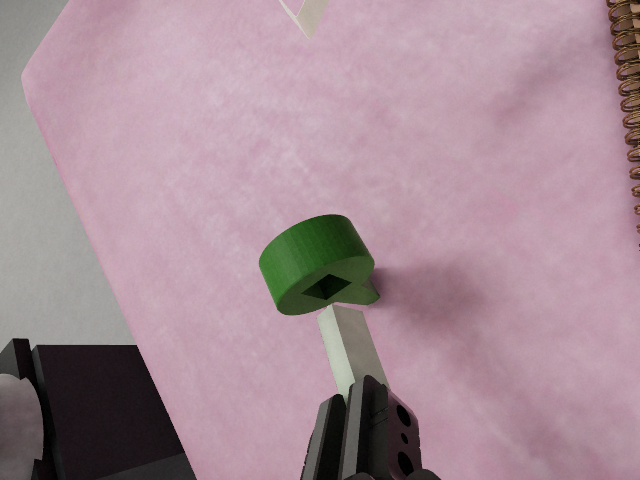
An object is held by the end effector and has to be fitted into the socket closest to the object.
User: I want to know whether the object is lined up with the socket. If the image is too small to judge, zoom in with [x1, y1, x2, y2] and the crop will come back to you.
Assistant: [250, 240, 390, 380]
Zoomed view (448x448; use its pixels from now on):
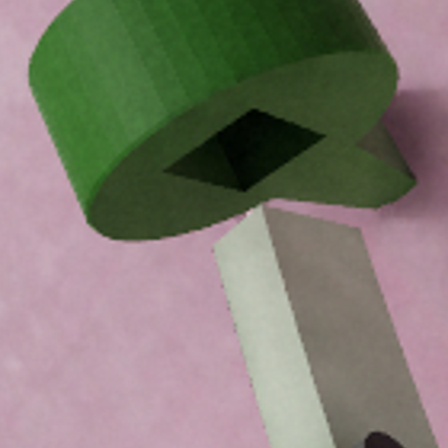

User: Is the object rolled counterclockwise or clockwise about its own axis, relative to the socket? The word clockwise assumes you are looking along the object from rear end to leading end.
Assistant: counterclockwise

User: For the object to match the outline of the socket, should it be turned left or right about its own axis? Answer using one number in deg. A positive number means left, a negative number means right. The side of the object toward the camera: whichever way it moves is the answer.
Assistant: -14

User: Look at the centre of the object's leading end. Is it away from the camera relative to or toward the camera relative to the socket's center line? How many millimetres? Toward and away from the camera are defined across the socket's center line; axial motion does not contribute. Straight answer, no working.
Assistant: away, 1 mm

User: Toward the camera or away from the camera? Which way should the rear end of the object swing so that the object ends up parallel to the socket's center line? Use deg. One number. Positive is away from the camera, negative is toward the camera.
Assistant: +12

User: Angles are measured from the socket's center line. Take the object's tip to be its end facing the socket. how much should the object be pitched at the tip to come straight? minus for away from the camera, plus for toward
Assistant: +12°

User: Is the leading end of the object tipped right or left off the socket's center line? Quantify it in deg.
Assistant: right, 6 degrees

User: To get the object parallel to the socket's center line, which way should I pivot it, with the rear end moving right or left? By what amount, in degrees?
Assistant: right, 6 degrees
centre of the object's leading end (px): (287, 237)
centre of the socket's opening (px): (248, 153)
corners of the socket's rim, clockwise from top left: (161, 171), (252, 108), (327, 136), (244, 192)
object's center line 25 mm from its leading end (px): (352, 414)
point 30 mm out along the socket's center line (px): (351, 354)
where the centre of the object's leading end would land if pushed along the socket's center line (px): (246, 156)
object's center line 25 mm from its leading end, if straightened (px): (378, 414)
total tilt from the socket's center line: 14 degrees
